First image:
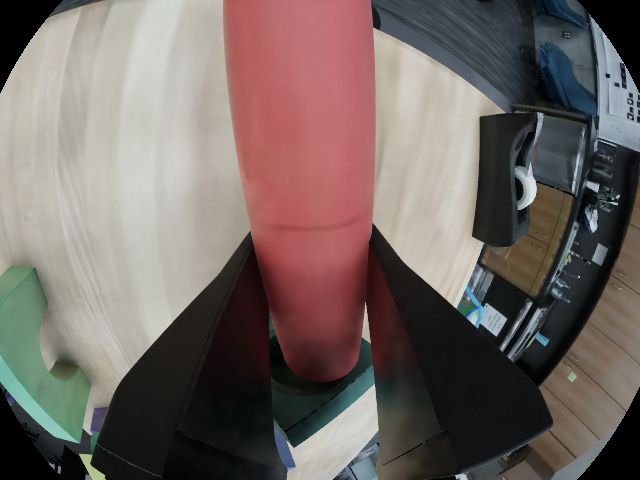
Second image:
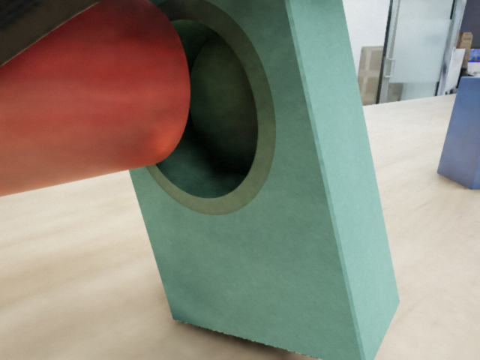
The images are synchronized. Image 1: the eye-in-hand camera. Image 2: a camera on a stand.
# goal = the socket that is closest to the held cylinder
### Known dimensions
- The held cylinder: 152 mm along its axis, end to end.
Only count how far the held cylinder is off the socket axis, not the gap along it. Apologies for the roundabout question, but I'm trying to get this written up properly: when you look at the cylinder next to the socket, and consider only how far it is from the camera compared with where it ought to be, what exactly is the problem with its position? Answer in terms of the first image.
It's too close to the camera

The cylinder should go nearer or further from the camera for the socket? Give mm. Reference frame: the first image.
Further, 4.5 mm.

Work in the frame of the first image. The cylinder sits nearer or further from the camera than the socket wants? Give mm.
Nearer, 4.5 mm.

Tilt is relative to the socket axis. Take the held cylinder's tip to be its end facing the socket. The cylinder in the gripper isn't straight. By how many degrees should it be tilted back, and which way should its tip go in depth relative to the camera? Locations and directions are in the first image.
5°, tip toward the camera

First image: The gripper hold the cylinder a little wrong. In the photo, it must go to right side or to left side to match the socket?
Left side

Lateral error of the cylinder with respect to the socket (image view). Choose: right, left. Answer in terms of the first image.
Right
